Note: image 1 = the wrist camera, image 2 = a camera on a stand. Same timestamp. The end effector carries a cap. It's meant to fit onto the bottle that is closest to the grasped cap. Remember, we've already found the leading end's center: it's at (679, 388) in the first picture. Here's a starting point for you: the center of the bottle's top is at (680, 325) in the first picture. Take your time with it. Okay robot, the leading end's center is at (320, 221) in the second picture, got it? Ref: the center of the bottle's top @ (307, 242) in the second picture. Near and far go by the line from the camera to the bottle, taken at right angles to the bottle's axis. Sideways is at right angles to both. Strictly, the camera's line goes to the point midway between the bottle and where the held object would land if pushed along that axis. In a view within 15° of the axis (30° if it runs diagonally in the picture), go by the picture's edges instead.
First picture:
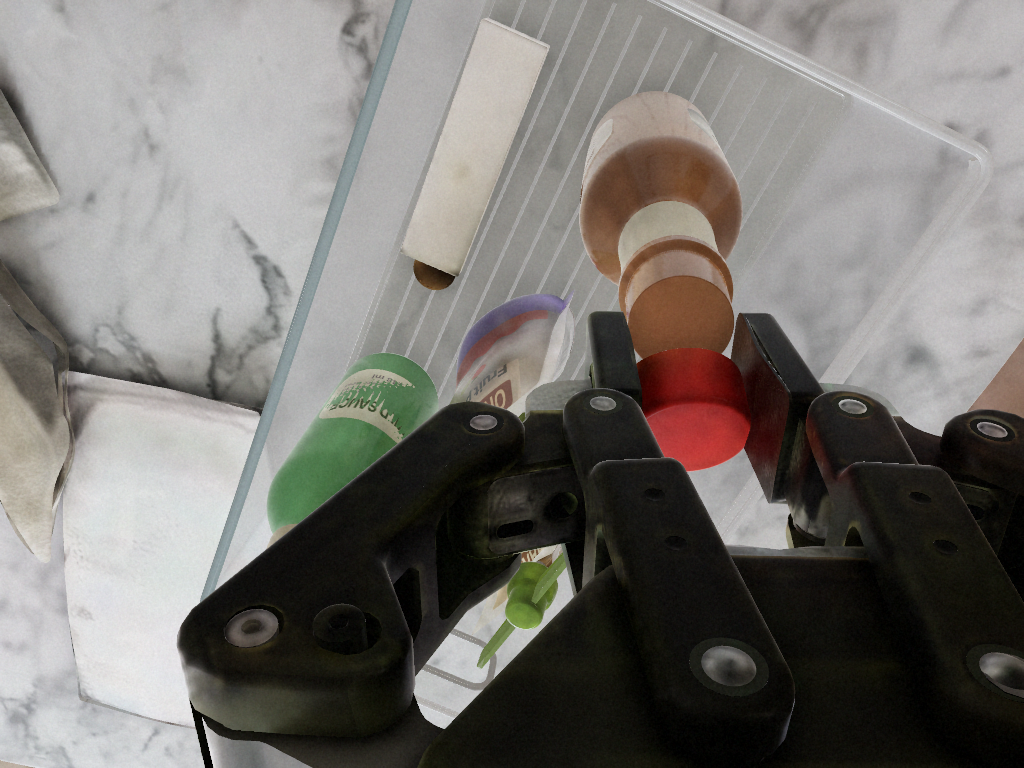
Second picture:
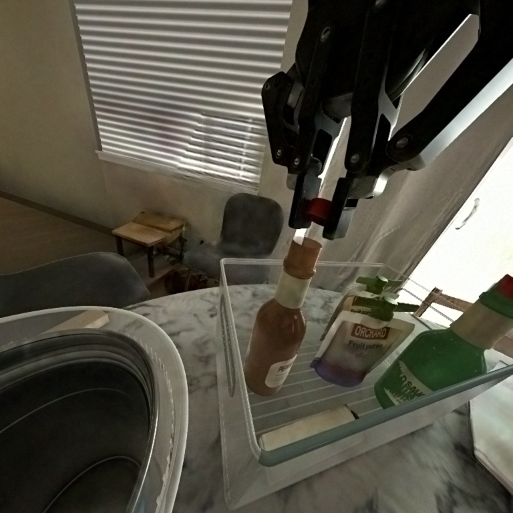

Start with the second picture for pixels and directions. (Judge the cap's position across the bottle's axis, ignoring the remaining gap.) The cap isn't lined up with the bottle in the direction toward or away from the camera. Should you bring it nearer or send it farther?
Nearer

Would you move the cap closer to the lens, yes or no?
Yes

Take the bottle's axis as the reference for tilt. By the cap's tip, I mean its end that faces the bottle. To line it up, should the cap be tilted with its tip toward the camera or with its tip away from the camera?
Tilt it 24.4° with its tip away from the camera.

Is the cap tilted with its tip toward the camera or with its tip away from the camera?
It's tilted 24.4° with its tip toward the camera.

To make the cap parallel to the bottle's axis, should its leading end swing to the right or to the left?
Right

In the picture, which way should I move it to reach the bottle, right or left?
left
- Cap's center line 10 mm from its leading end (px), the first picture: (684, 429)
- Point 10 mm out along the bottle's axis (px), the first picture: (682, 344)
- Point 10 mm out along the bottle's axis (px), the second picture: (311, 229)
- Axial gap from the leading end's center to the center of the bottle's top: 1.61 cm
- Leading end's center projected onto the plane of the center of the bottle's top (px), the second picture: (312, 241)
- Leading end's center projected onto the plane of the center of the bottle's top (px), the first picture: (675, 354)
